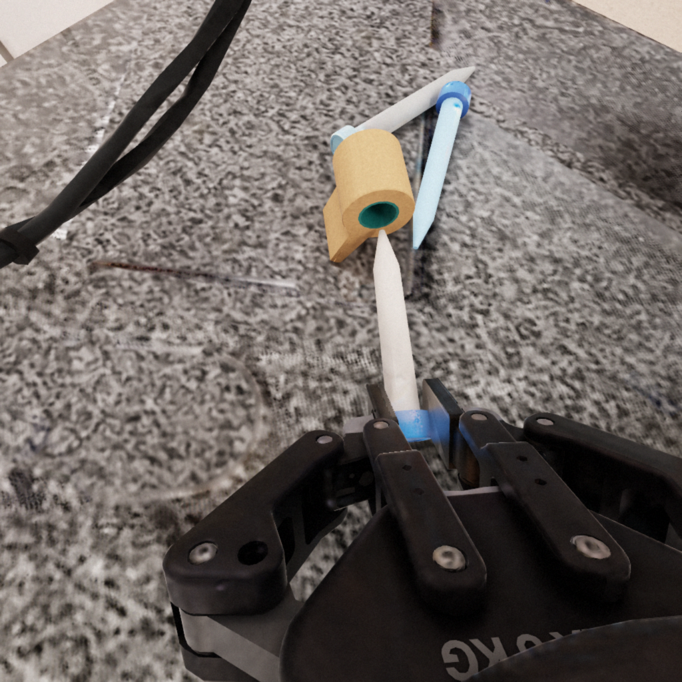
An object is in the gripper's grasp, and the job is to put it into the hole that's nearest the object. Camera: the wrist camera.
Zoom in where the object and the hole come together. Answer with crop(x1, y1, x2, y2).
crop(290, 160, 450, 320)
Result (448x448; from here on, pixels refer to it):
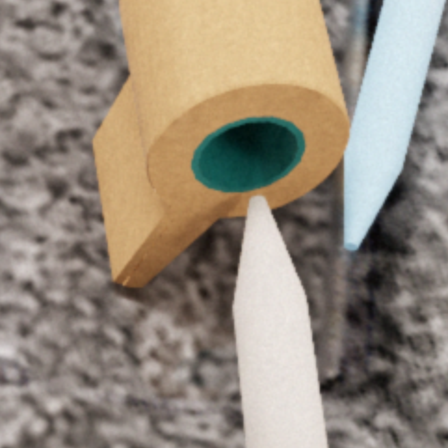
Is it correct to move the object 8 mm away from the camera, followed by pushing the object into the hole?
No. That move goes the wrong way. Tilt the object's back end 4° right, pivoting on its leading end. Shift the object 8 mm toward the camera. Then push it straight in.
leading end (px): (257,200)
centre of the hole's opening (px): (248,156)
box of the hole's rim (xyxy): [198, 122, 298, 187]
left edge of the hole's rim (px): (198,169)
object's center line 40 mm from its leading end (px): (280,395)
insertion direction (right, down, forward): [-0.14, -0.93, 0.34]
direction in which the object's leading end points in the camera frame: [-0.06, -0.94, 0.34]
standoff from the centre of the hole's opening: 4 mm
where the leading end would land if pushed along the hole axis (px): (253,183)
